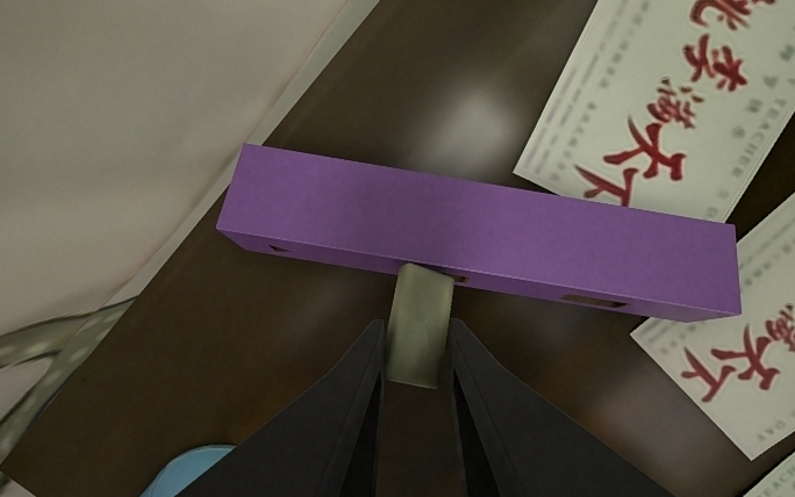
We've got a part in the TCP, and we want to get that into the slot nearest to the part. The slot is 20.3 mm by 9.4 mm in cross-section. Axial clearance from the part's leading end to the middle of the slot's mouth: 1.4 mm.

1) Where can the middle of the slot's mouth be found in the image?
[436, 275]

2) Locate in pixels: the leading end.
[427, 271]

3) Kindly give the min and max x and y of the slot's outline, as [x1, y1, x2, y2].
[408, 267, 466, 282]

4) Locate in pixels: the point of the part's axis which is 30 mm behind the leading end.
[412, 363]

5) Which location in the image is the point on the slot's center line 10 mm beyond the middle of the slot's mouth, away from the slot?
[432, 302]

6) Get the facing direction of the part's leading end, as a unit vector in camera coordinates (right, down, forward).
[0.16, -0.91, 0.37]

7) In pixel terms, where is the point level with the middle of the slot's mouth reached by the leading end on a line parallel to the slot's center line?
[428, 267]

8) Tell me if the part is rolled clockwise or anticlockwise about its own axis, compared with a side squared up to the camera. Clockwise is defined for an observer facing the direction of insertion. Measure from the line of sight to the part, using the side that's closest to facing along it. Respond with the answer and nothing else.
Clockwise

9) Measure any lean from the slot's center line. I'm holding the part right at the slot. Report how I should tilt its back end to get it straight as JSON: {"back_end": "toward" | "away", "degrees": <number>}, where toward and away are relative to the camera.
{"back_end": "away", "degrees": 6}

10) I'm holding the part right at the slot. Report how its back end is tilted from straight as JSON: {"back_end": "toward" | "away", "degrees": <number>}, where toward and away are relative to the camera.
{"back_end": "toward", "degrees": 6}

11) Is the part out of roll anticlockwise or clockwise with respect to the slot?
Clockwise

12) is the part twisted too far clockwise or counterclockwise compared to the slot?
clockwise

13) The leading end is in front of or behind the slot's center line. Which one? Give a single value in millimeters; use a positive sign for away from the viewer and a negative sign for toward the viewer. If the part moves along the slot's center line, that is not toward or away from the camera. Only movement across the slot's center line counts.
-9

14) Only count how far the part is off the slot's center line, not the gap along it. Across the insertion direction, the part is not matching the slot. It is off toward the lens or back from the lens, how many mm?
Toward the lens, 9 mm.

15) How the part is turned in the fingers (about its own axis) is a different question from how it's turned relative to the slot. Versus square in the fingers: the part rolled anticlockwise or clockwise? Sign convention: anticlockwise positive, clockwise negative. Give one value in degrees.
-27
